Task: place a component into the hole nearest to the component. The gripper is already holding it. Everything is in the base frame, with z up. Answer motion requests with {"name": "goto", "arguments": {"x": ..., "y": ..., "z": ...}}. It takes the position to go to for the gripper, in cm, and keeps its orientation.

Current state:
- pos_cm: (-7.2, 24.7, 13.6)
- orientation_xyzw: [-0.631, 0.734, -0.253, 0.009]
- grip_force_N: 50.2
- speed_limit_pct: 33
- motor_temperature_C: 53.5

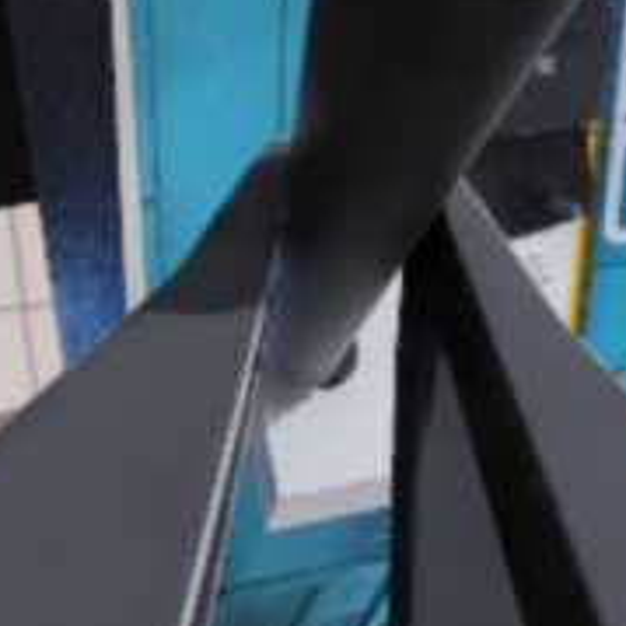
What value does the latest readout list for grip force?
50.2 N
